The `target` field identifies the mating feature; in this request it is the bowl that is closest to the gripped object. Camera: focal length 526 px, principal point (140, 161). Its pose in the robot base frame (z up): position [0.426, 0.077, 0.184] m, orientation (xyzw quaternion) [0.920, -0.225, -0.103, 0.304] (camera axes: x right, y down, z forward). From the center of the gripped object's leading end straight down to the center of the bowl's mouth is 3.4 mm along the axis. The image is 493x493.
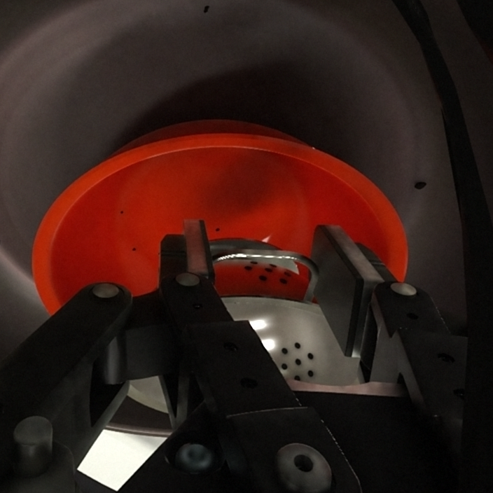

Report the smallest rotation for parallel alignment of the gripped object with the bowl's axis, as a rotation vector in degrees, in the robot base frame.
[-5, 3, 0]

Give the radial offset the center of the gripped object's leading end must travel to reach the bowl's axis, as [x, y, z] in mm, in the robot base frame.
[-9.5, -4.8, 0.0]

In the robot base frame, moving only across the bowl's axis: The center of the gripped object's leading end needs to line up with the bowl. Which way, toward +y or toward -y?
-y

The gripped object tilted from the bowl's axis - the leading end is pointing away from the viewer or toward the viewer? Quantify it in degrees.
Toward, 6°

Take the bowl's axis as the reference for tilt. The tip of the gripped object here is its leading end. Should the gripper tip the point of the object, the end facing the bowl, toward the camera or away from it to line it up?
Away from it

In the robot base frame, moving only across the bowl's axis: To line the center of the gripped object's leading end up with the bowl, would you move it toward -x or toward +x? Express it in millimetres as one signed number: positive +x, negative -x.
-9.5

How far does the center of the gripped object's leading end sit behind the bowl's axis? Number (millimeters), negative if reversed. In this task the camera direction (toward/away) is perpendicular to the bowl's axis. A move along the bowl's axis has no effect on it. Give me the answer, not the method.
-7.8

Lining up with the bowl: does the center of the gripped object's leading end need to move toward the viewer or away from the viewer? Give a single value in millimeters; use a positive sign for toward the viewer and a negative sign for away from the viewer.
-7.8

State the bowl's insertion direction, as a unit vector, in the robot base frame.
[0.00, 0.00, -1.00]

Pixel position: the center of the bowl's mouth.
(214, 285)

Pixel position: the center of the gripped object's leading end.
(230, 278)

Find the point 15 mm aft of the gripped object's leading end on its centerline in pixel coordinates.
(233, 310)

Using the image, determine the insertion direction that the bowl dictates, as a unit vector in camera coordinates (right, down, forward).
[0.05, -0.61, 0.79]

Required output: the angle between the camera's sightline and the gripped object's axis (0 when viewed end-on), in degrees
56°

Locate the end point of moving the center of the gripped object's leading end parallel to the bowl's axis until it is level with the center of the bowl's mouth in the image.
(229, 272)

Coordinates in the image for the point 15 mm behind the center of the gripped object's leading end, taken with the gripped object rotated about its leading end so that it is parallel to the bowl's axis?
(233, 307)
